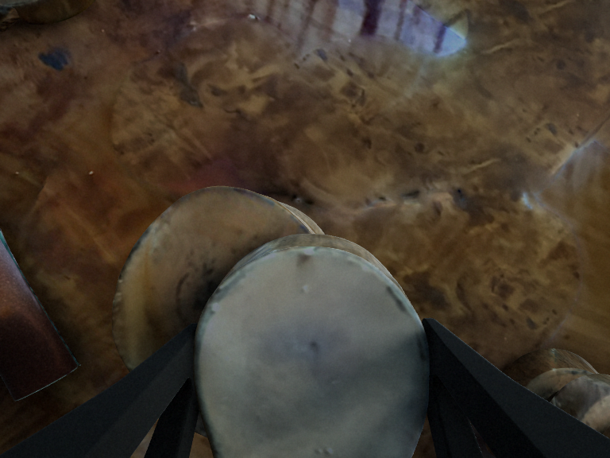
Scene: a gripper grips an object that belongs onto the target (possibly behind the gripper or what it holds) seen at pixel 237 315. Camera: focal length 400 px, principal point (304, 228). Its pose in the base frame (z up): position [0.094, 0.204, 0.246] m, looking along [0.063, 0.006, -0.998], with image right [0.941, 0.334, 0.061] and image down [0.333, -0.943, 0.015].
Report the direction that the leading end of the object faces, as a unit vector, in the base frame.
[0.08, 0.06, -1.00]
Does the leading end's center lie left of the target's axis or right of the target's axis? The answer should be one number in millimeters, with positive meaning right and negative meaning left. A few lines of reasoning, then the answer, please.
Leading end at (304, 356), target at (237, 315)
Gap along the axis ≈ 3.9 mm
Pushed straight on, it lands at (303, 352)
Its miss has a component of 69.0 px right
Scale that way ≈ 3.19 px/mm
Offset = 69.0 / 3.19 = 21.6 mm
So: 21.6
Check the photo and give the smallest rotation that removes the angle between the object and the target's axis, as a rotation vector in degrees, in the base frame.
[-3, 5, 0]
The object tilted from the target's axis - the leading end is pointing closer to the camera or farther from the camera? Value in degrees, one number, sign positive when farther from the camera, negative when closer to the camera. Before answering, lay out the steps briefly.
If it were straight, the object would be seen about 19° from end-on
It's seen about 20° from end-on
Its rear end leans 20 - 19 = 1° farther from the camera, so its leading end points closer to the camera
So: -1
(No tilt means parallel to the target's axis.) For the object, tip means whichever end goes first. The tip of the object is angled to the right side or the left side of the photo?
It is angled to the right side.
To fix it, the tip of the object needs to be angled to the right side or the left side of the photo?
It needs to be angled to the left side.
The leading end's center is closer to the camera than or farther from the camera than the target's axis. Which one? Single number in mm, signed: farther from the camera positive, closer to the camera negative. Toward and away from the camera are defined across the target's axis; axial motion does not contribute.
10.5
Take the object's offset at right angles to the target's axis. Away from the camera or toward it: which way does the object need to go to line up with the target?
toward
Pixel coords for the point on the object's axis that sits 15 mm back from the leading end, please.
(302, 377)
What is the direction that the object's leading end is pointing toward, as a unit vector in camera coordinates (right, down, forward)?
[0.03, -0.04, 1.00]
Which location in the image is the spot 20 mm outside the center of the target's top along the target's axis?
(229, 332)
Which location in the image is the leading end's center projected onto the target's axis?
(236, 318)
